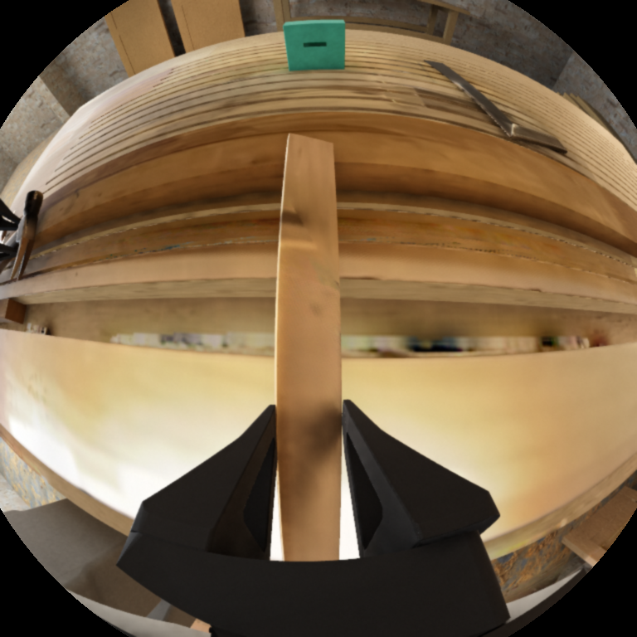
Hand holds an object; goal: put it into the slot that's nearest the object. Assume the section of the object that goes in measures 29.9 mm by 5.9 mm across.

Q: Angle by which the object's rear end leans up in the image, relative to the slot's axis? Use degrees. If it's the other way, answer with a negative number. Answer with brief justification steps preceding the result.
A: Leading end at (310, 140)
50 mm back along its center line: (309, 195)
If it were straight, that would be at (308, 192)
The difference has a component of 3.0 px down in the image
At about 1.16 px/mm, that's 3.0 / 1.16 = 2.6 mm
Its rear end leans asin(2.6 / 50) = 3° that way, so its leading end points up in the image
Final answer: -3
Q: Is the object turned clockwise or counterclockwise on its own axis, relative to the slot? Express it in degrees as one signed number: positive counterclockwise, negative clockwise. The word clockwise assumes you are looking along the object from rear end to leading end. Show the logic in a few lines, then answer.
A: Across its leading end, its midline runs from (288, 136) to (331, 145)
Matched to the slot, that would run from (287, 141) to (333, 139)
So it's rolled about 20° clockwise
Final answer: -20
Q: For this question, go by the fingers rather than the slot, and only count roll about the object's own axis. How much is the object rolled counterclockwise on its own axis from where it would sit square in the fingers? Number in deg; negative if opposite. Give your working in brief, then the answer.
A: Across its leading end, its midline runs from (288, 136) to (331, 145)
Square in the fingers, that would run from (287, 140) to (333, 140)
So it's rolled about 16° clockwise
Final answer: -16
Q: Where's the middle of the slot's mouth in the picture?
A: (315, 44)
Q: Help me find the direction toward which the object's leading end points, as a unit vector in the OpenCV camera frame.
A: [-0.01, -0.98, 0.19]
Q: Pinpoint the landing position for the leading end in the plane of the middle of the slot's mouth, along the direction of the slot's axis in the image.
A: (315, 44)
